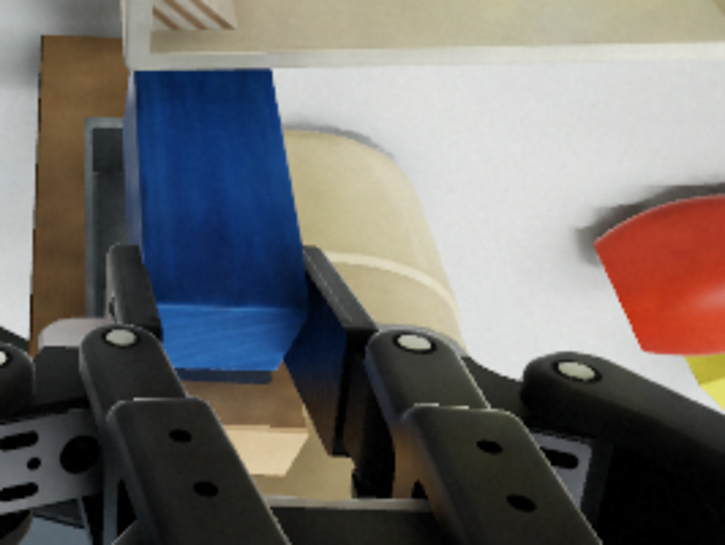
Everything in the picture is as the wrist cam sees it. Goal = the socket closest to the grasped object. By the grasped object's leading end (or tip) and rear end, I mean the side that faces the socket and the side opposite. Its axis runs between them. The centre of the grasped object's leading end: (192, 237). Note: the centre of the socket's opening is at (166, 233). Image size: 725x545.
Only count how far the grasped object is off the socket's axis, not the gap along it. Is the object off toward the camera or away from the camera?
toward the camera

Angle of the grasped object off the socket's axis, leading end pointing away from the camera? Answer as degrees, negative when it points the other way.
+7

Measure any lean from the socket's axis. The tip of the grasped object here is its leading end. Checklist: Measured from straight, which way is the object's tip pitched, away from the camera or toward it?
The tip is pitched 7° away from the camera.

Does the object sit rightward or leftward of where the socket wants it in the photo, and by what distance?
Rightward, 5.7 mm

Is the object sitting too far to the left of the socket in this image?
No
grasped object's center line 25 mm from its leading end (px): (211, 174)
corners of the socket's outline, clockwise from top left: (91, 126), (223, 131), (261, 367), (95, 360)
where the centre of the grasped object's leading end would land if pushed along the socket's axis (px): (189, 248)
